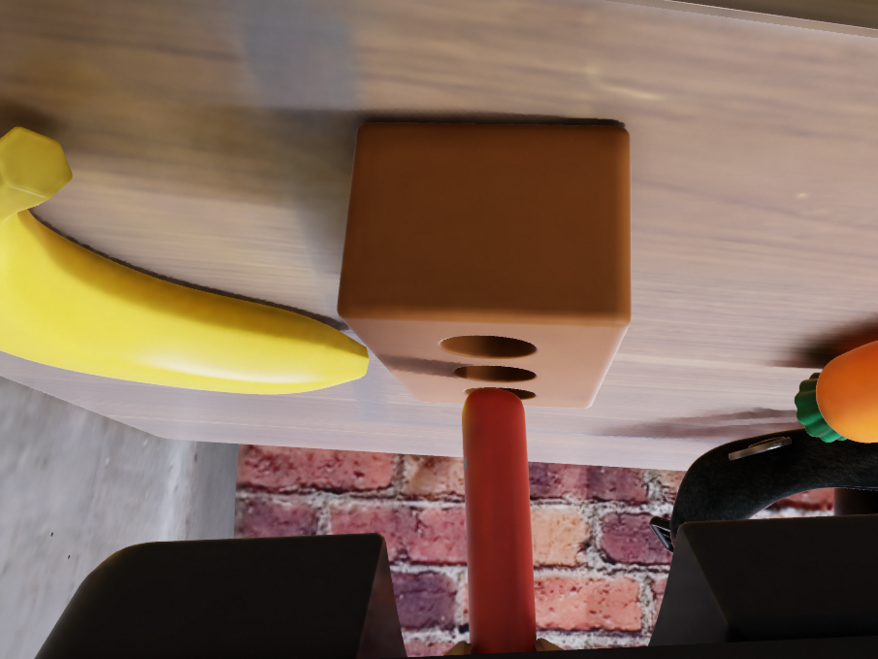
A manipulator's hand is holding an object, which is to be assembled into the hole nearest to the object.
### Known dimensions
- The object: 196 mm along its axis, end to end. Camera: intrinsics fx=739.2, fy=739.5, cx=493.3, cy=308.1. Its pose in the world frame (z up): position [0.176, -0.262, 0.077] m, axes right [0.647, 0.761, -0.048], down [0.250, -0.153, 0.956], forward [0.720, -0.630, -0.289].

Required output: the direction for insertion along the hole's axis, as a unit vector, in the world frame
[0.00, 0.00, -1.00]

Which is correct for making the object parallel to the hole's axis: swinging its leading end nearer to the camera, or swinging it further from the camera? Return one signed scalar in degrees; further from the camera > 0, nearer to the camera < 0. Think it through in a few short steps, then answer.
If it were straight, the object would be seen about 80° from end-on
It's seen about 64° from end-on
Its tail end leans 80 - 64 = 16° nearer to the camera, so its leading end points further from the camera
So: -16

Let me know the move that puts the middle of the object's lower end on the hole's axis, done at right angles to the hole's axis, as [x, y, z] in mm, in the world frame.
[0.2, 0.4, 0.0]

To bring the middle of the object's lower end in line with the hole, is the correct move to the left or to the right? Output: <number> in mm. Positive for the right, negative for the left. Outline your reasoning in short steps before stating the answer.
Leading end at (492, 393), hole at (494, 374)
Gap along the axis ≈ 4.8 mm
Pushed straight in, it lands at (493, 374)
Its miss has a component of 1.6 px to the left
Scale that way ≈ 4.1 px/mm
Offset = 1.6 / 4.1 = 0.4 mm
So: 0.4

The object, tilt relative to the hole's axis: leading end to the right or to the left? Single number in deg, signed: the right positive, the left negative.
-1
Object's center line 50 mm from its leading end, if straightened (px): (481, 615)
